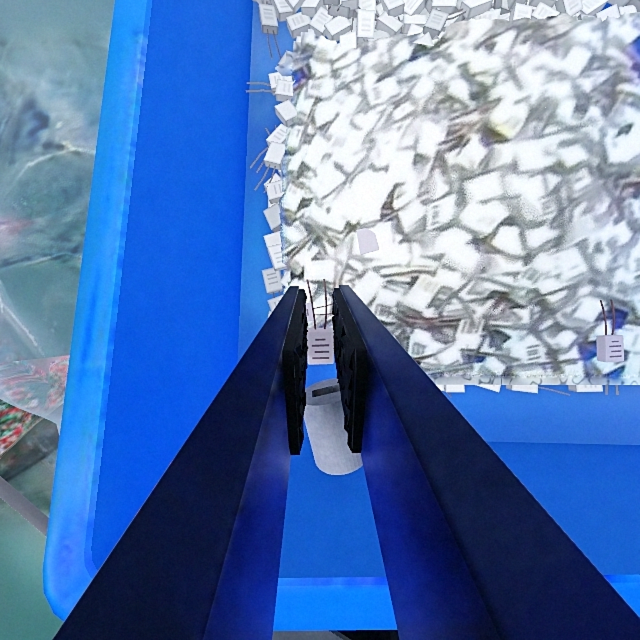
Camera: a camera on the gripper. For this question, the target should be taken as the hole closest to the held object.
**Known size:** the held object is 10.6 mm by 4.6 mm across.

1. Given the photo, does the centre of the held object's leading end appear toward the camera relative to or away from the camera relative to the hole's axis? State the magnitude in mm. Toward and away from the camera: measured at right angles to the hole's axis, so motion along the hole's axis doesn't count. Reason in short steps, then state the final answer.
Leading end at (320, 362), hole at (327, 390)
Gap along the axis ≈ 11.9 mm
Pushed straight in, it lands at (327, 388)
Its miss has a component of 1.7 px away from the camera
Scale that way ≈ 1.0 px/mm
Offset = 1.7 / 1.0 = 1.7 mm
Final answer: 1.7 mm away
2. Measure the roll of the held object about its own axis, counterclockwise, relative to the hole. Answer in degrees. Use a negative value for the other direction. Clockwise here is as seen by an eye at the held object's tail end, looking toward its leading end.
-2
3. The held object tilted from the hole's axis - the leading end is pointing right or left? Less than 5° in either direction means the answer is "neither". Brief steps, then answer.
Leading end at (320, 362)
30 mm back along its center line: (319, 290)
If it were straight, that would be at (303, 290)
The difference has a component of 14.9 px right
At about 2.61 px/mm, that's 14.9 / 2.61 = 5.7 mm
Its tail end leans asin(5.7 / 30) = 11° that way, so its leading end points left
Final answer: Left
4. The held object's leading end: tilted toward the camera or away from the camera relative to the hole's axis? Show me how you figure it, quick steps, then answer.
If it were straight, the held object would be seen about 73° from end-on
It's seen about 59° from end-on
Its tail end leans 73 - 59 = 14° toward the camera, so its leading end points away from the camera
Final answer: Away
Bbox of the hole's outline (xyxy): [311, 383, 343, 397]
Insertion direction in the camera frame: [0.23, 0.97, 0.13]
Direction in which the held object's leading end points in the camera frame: [0.02, 0.94, 0.35]
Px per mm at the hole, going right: 2.4
